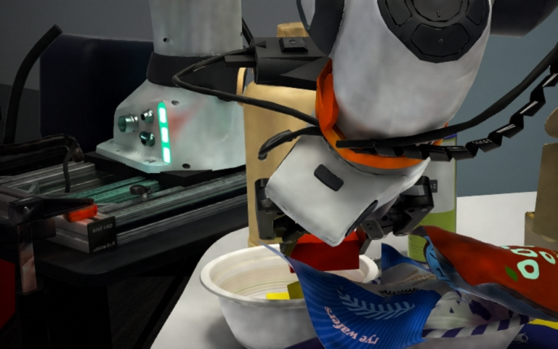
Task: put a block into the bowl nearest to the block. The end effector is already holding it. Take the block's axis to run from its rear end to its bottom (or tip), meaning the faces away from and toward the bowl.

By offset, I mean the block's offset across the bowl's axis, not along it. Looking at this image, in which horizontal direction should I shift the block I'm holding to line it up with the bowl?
To the left.

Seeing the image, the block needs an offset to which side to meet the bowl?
The left

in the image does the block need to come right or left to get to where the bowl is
left

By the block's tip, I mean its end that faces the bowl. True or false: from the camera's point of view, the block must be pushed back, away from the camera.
True
